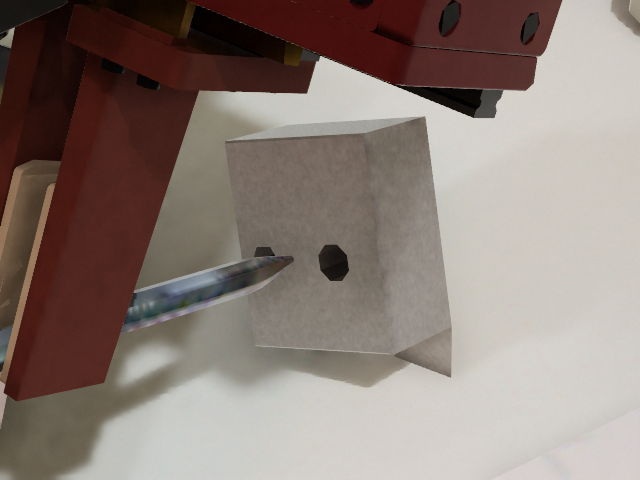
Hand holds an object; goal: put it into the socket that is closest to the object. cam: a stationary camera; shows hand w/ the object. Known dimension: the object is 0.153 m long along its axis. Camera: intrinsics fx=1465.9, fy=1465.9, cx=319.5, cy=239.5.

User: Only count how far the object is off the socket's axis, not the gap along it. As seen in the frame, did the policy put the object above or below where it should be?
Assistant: Above

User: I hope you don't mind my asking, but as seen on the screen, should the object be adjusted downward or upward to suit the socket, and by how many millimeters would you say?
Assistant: Downward, 4.3 mm
